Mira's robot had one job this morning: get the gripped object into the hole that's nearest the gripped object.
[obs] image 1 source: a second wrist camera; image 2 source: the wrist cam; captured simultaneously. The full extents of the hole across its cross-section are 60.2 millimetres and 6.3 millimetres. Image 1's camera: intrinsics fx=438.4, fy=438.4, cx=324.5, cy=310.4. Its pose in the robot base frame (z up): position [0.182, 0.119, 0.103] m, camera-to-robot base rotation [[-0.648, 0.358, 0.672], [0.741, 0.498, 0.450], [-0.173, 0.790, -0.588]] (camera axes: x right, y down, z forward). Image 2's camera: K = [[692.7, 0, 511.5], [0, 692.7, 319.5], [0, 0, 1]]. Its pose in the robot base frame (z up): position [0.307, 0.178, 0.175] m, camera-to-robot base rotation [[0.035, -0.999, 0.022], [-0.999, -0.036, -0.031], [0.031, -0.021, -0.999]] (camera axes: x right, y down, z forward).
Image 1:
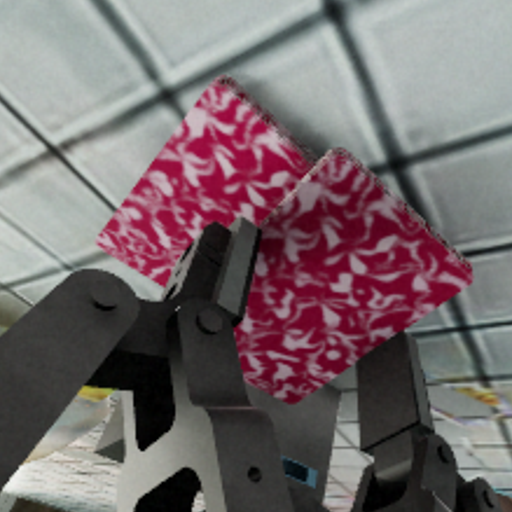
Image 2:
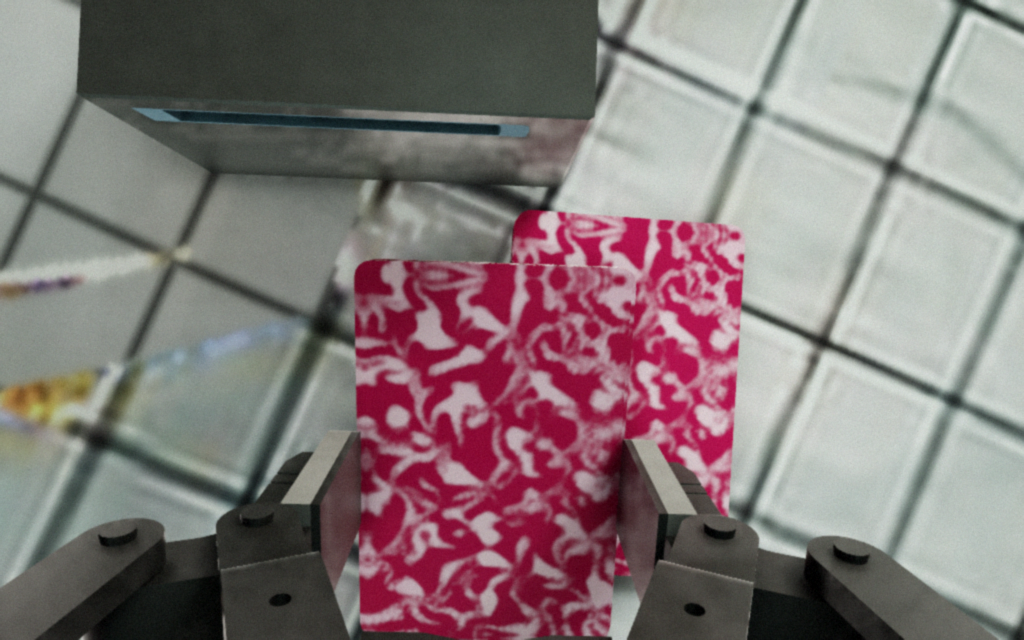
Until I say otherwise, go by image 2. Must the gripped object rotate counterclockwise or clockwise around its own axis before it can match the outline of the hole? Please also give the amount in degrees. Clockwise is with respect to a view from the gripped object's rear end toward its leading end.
0°
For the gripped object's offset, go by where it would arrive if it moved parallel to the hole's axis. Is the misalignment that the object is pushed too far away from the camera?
Yes
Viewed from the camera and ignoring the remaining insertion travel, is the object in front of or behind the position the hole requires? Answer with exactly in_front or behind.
behind
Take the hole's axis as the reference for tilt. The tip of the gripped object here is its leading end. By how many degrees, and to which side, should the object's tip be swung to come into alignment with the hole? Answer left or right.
2 degrees, right
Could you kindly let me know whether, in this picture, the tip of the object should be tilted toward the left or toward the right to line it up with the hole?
The tip should be tilted toward the right.
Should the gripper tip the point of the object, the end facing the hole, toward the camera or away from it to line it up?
Away from it
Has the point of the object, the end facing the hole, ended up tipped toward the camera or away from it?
Toward the camera
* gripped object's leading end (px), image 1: [231, 370]
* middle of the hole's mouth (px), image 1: [253, 452]
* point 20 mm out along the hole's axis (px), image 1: [281, 444]
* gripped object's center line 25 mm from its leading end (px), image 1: [272, 336]
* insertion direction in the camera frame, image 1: [-0.65, 0.36, 0.67]
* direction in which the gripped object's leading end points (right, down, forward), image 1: [-0.67, 0.54, 0.51]
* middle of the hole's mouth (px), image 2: [336, 122]
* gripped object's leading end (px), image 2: [497, 261]
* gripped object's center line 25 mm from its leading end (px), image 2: [493, 376]
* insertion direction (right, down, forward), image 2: [0.04, -1.00, 0.02]
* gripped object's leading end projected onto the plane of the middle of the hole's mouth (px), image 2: [501, 154]
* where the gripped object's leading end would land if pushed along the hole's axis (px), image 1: [203, 385]
